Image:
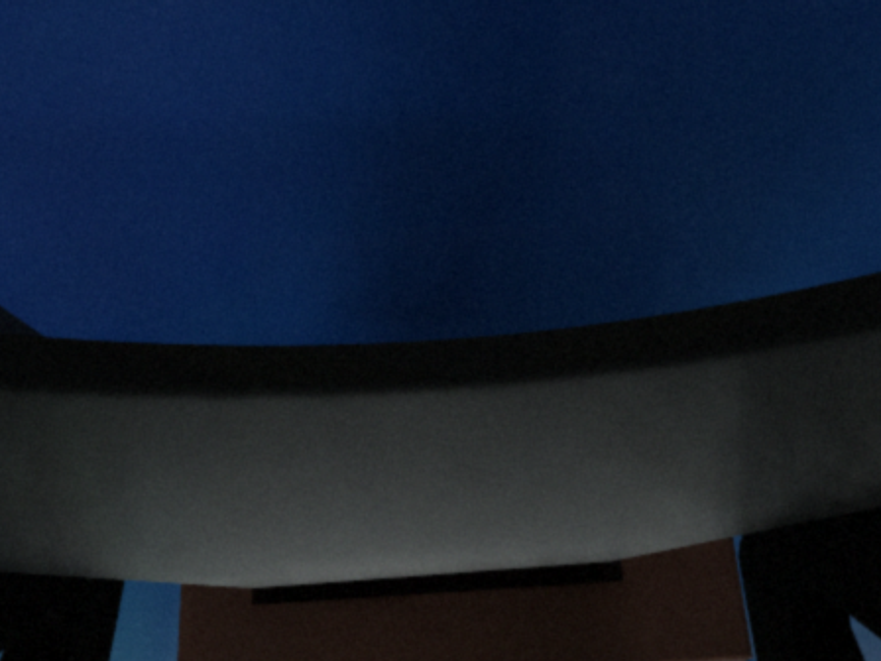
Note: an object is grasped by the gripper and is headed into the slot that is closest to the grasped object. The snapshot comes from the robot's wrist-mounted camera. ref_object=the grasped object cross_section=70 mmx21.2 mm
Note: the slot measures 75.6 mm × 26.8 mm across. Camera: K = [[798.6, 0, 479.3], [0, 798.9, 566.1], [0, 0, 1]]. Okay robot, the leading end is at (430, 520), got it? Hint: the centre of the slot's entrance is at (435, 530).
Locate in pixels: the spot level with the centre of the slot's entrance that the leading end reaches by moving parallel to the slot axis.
(433, 539)
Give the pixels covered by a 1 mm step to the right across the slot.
4.8
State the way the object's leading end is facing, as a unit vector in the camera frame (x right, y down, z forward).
[-0.07, 0.04, 1.00]
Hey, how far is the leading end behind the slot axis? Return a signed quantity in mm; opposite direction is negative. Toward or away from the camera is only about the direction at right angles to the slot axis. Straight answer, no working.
-1.7
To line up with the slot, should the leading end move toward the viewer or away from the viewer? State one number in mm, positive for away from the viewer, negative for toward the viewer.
1.7
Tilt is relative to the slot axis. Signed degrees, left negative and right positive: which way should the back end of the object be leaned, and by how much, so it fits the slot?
-1.6°
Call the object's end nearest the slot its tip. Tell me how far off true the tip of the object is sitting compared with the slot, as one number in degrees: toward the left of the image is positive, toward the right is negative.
1.6°
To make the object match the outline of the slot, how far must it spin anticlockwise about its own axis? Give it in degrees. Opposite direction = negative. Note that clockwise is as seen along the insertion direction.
-1.1
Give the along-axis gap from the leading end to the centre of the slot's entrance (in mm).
11.4
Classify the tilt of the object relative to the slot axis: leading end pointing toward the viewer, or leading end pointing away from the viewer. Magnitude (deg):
15.2° away
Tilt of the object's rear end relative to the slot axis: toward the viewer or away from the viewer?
Toward
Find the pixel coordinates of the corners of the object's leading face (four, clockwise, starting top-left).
(243, 477), (603, 454), (612, 561), (250, 588)
